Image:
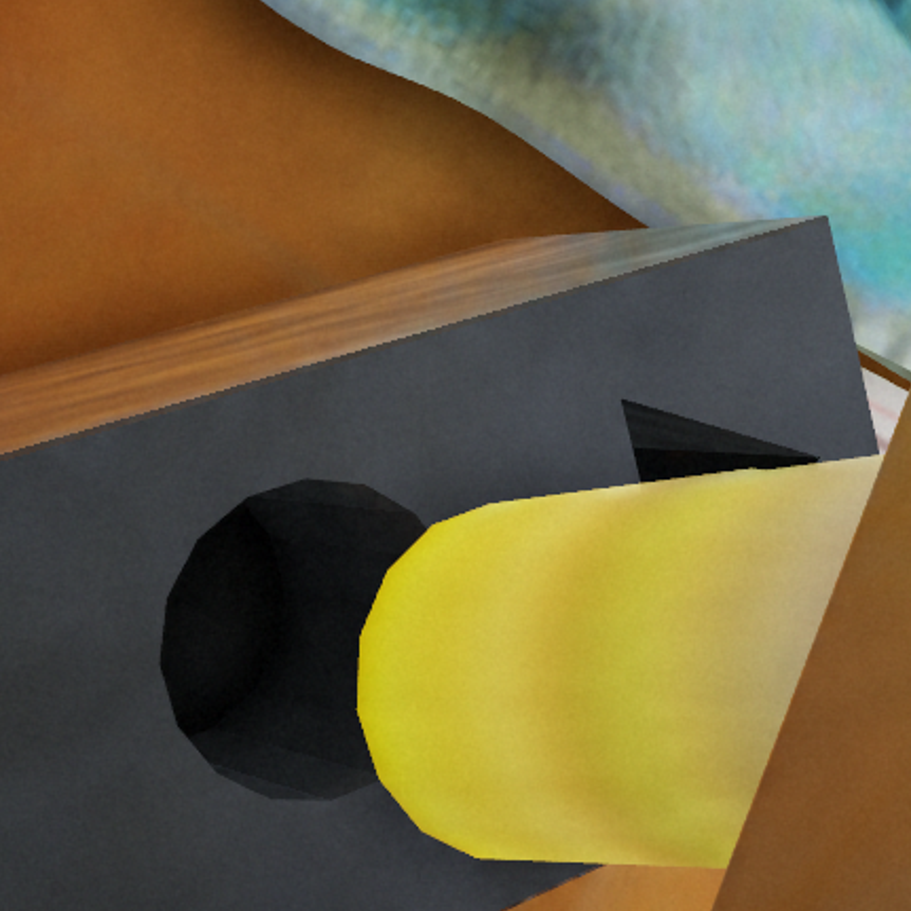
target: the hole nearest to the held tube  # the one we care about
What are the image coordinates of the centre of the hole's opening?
(318, 640)

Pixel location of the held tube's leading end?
(508, 681)

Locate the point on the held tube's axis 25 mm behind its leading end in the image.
(768, 669)

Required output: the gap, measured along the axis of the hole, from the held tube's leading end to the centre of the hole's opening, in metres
0.027 m

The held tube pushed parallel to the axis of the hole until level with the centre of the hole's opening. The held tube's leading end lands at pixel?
(321, 643)

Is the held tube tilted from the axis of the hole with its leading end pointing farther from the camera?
No

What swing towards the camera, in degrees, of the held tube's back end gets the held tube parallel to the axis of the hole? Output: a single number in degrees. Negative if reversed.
3.9

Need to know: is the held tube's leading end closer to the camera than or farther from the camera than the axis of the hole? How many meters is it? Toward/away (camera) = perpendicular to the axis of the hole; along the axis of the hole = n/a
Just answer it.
0.000 m

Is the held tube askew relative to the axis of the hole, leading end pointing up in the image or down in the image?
Down
